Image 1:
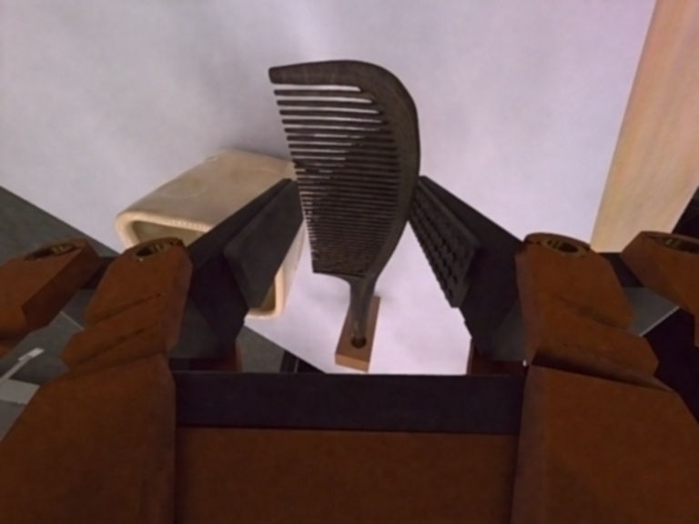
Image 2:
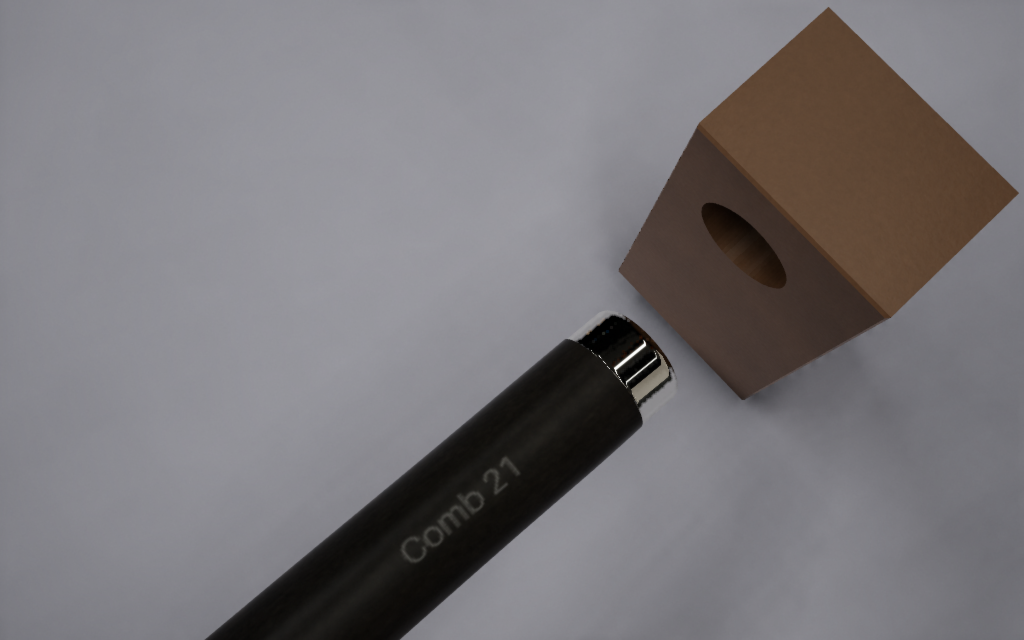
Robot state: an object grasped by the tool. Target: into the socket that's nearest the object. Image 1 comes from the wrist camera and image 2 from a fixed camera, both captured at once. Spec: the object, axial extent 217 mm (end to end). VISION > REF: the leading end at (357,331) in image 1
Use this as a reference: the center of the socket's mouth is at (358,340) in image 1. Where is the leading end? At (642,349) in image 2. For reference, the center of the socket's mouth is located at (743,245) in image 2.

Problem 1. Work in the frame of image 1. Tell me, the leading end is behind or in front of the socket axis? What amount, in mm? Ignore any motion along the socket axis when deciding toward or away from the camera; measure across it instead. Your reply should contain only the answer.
3 mm in front
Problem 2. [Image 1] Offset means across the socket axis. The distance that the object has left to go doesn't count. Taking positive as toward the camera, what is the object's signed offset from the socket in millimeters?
+3 mm
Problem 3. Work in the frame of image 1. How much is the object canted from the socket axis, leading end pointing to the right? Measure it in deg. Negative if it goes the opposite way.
-1.0
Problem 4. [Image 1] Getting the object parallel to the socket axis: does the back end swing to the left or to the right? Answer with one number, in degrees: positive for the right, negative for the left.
-1.0
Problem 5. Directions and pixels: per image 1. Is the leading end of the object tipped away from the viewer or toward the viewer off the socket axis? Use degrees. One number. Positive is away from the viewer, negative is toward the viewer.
7.3
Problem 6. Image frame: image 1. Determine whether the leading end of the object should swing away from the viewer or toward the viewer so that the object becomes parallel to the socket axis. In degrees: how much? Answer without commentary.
7.3° toward
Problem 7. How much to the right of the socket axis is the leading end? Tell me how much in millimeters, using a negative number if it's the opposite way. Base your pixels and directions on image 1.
-2
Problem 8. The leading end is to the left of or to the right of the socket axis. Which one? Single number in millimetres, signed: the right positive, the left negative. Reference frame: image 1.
-2
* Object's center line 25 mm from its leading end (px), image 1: (358,322)
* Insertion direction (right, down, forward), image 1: [-0.01, 0.73, 0.68]
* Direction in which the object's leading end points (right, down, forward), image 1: [-0.01, 0.64, 0.77]
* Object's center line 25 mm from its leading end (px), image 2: (530,445)
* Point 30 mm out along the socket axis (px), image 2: (617,362)
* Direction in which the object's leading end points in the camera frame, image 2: [0.75, -0.61, 0.28]
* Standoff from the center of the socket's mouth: 26 mm
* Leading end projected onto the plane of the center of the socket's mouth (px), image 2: (752,247)
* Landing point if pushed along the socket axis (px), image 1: (356,342)
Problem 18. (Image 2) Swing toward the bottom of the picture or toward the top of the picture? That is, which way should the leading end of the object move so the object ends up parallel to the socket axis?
Up
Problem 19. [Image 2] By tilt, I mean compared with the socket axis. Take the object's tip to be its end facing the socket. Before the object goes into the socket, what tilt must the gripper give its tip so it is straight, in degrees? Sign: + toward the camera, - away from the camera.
+7.0°
